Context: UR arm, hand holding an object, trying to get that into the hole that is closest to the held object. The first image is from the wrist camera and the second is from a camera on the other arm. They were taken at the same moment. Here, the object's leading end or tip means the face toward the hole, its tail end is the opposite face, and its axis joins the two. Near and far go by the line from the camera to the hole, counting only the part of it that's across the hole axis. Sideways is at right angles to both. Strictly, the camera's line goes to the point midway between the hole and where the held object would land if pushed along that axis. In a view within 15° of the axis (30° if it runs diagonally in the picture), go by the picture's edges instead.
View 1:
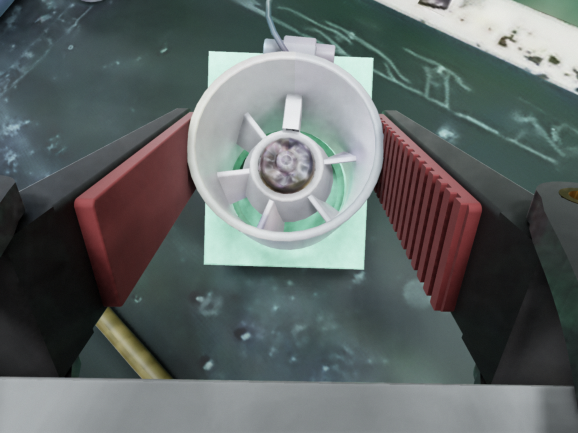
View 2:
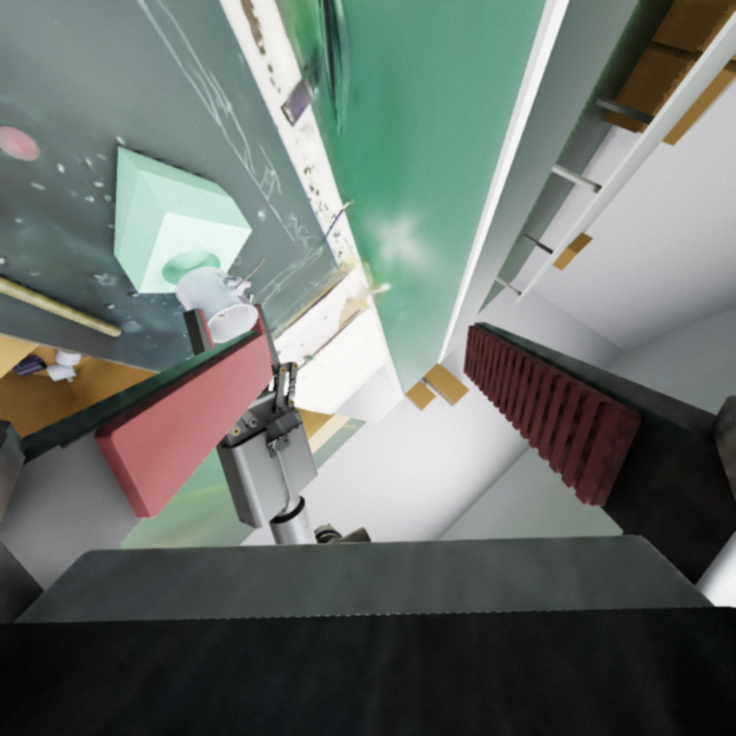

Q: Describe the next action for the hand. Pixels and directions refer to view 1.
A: Tilt the object's tail end 11 degrees down in the image, pivoting on its leading end. Then slide it straight in.
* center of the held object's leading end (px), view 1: (288, 185)
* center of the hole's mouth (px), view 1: (287, 187)
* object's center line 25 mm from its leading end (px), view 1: (287, 170)
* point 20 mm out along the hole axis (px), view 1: (287, 185)
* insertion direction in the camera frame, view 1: [-0.01, -0.05, 1.00]
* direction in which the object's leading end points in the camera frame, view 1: [0.01, 0.14, 0.99]
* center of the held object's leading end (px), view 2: (204, 287)
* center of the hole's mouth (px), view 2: (193, 269)
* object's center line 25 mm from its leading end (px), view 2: (217, 304)
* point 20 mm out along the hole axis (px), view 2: (202, 284)
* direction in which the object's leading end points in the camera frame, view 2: [-0.65, -0.75, 0.14]
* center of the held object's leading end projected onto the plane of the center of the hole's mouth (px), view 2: (193, 269)
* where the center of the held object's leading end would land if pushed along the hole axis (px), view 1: (287, 187)
